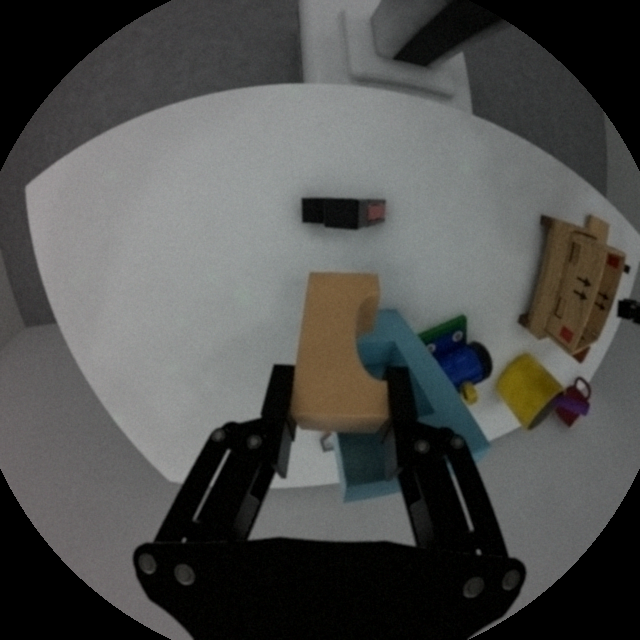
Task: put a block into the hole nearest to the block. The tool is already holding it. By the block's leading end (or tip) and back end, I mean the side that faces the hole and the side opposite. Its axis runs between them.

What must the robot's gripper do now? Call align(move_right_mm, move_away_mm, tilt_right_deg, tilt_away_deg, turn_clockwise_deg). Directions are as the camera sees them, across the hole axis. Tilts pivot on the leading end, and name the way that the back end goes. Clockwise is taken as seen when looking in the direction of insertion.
align(22.5, 15.0, -3, 24, -11)
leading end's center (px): (340, 366)
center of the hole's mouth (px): (386, 375)
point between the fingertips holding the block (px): (339, 384)
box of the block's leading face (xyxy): [300, 312, 374, 433]
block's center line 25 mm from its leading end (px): (342, 336)
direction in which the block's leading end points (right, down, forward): [0.06, 0.59, 0.81]
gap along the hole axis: 15.6 mm
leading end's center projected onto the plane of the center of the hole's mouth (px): (339, 390)
